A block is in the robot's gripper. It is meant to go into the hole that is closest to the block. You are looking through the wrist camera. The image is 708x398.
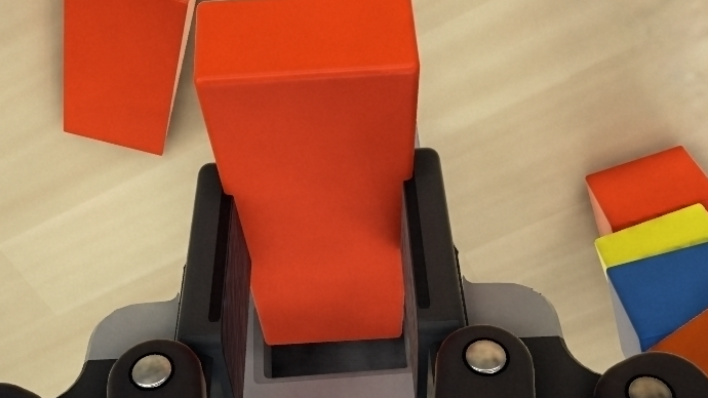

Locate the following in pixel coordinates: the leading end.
[332, 311]

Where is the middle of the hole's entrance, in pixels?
[334, 337]

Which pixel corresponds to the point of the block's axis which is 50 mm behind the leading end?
[319, 188]

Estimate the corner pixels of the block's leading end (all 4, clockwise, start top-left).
[265, 285], [396, 277], [402, 338], [265, 346]

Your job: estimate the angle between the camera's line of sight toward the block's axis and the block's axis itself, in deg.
25 deg

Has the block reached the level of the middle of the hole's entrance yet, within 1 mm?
no

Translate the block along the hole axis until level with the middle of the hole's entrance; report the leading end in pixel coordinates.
[333, 320]

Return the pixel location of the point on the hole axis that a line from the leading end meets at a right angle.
[333, 328]

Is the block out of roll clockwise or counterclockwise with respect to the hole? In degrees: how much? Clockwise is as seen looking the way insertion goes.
0 deg

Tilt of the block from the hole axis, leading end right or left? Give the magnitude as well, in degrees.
left, 1 deg

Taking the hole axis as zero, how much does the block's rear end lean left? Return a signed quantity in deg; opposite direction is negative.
-1

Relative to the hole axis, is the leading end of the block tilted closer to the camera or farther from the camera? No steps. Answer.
farther

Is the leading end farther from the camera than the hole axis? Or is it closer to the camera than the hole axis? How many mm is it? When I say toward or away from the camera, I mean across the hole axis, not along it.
farther, 4 mm

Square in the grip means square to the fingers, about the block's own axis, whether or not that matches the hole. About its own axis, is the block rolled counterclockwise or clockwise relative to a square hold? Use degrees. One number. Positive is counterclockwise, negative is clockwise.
1

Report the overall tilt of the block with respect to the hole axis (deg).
3 deg
